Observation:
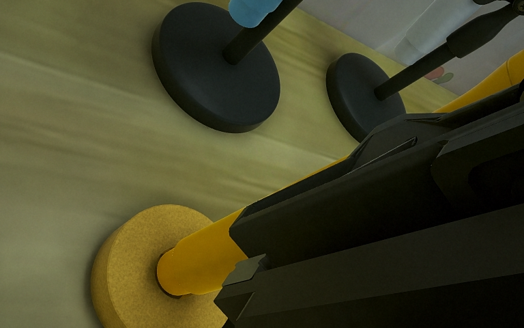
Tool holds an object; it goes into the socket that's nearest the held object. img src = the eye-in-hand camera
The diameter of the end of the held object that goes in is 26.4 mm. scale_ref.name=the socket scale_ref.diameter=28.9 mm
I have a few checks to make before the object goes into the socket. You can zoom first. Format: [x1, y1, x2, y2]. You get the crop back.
[130, 188, 270, 328]
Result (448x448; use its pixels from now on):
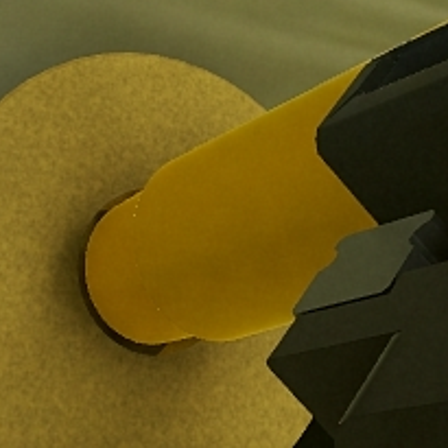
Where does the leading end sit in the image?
[145, 271]
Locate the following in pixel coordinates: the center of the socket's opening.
[155, 270]
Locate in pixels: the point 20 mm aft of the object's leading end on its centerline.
[216, 243]
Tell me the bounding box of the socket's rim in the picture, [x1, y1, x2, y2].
[78, 188, 228, 355]
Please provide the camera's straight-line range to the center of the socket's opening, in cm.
25.6 cm
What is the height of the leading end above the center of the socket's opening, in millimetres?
4.8 mm
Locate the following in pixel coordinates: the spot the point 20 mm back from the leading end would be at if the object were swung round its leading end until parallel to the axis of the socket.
[202, 246]
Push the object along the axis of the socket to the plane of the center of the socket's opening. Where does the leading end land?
[132, 277]
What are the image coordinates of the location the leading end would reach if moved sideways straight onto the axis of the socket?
[168, 264]
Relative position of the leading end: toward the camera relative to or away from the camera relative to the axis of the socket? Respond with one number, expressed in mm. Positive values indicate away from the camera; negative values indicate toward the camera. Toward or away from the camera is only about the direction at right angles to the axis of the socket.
-4.6
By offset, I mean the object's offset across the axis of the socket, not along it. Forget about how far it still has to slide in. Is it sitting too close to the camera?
Yes
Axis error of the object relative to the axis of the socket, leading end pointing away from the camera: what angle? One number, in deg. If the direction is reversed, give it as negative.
-7
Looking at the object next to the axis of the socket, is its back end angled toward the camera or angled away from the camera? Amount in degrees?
Away, 7°
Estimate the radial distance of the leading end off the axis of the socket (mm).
4.6 mm
